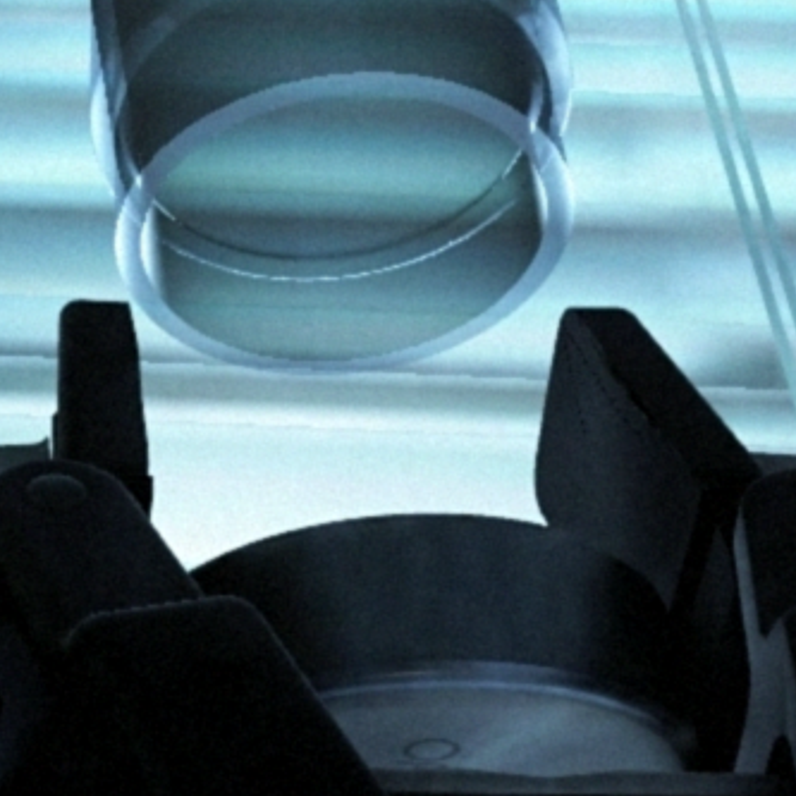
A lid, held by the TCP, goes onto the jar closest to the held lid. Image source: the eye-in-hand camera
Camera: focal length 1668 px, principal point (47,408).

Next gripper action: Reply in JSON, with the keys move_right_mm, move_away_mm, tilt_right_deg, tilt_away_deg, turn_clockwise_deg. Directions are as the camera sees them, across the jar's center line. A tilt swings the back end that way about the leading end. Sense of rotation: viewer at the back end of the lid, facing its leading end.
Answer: {"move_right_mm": -0.2, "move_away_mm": -19.1, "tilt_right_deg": 0, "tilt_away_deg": -1, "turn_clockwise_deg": 0}

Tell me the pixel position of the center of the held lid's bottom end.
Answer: (389,649)

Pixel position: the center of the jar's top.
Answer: (341,241)

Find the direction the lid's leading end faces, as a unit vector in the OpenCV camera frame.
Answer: [0.01, -0.82, 0.58]

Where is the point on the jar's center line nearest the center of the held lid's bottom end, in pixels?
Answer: (373,531)

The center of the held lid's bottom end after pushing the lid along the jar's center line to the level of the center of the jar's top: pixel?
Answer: (358,373)
